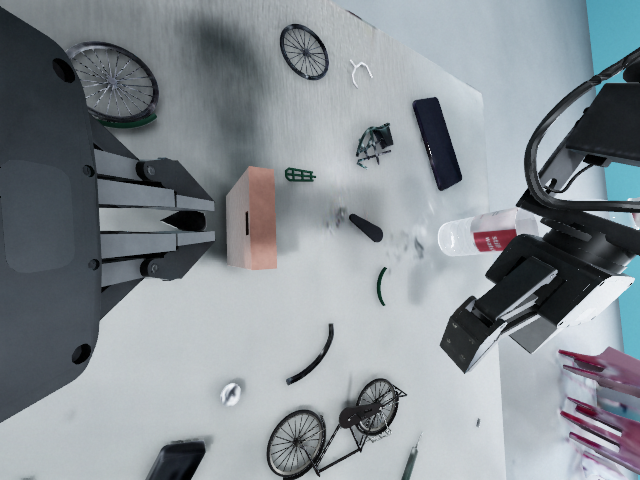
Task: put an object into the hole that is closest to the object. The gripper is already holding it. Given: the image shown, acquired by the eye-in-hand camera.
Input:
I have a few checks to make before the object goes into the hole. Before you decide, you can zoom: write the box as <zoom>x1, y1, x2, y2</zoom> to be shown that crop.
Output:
<zoom>130, 160, 270, 300</zoom>
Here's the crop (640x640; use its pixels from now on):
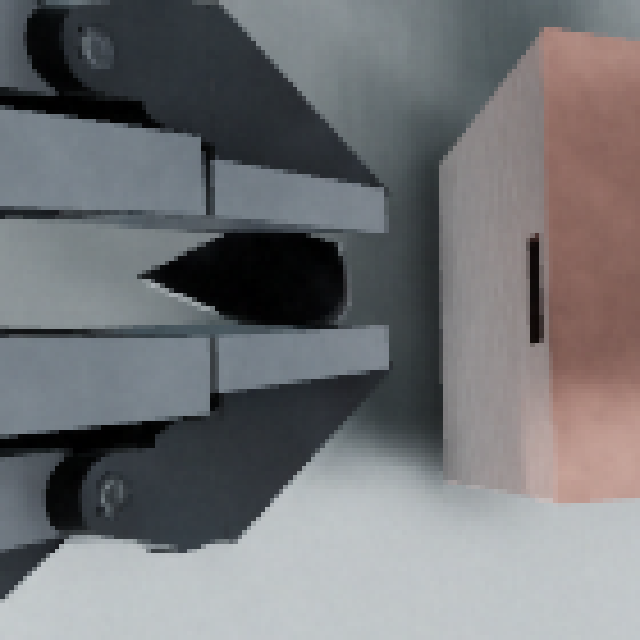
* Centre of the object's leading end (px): (348, 283)
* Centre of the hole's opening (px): (535, 289)
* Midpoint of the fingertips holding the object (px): (287, 278)
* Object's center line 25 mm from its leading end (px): (145, 276)
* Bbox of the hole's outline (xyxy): [527, 231, 542, 345]
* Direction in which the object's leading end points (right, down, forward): [0.96, 0.01, 0.27]
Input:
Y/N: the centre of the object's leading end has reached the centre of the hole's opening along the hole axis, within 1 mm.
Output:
No
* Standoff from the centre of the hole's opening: 27 mm
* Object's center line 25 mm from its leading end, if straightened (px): (135, 277)
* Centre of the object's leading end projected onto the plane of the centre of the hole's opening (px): (539, 287)
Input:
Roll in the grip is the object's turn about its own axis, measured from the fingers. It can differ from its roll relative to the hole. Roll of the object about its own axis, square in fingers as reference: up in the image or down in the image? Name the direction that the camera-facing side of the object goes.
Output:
Up
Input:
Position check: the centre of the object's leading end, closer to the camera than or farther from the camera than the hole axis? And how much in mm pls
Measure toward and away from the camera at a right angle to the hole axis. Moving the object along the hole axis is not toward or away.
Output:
Unclear from this view: probably between 10 mm closer and 3 mm farther. I'd look again from closer, or from another side.
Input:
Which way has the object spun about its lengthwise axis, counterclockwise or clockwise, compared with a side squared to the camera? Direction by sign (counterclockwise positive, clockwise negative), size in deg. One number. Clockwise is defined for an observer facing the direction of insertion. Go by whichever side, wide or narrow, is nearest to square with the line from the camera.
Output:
15
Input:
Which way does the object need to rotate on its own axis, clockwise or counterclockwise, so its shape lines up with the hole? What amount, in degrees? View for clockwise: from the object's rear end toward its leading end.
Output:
Clockwise, 8°
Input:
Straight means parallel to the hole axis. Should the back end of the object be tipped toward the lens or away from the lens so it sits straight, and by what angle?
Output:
Toward the lens, 14°
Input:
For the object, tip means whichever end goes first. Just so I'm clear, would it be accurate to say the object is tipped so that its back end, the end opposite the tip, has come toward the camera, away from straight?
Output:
No
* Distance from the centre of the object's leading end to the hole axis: 3 mm
